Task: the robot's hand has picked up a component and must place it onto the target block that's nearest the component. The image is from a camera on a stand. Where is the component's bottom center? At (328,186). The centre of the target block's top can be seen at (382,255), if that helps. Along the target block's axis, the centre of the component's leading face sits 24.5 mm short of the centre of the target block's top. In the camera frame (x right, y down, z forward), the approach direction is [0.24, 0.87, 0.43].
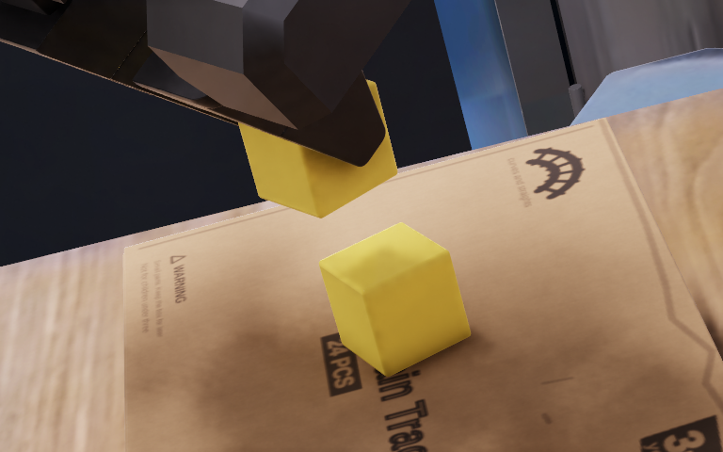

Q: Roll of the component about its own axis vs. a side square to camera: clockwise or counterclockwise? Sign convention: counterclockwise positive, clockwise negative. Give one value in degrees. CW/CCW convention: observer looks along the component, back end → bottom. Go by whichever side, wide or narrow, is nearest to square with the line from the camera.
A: 33
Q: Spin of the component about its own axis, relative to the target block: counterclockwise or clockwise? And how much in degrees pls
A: counterclockwise, 12°
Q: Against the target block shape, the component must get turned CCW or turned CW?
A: CW
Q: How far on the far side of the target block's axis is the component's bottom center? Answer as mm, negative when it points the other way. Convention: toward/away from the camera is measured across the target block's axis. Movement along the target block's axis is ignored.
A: -5.0
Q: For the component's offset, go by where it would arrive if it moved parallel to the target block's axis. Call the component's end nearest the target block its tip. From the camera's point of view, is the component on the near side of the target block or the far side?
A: The near side.
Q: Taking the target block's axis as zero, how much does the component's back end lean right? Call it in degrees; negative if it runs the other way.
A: 1
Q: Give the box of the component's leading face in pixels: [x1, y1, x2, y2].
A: [257, 154, 400, 220]
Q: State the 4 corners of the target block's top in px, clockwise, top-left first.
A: (315,260), (402,219), (450,249), (362,292)
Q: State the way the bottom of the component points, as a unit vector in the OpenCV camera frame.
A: [0.23, 0.87, 0.44]
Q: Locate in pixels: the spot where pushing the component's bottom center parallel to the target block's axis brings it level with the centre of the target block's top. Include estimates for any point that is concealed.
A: (353,273)
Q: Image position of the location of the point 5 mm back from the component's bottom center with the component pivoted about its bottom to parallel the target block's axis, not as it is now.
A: (323,168)
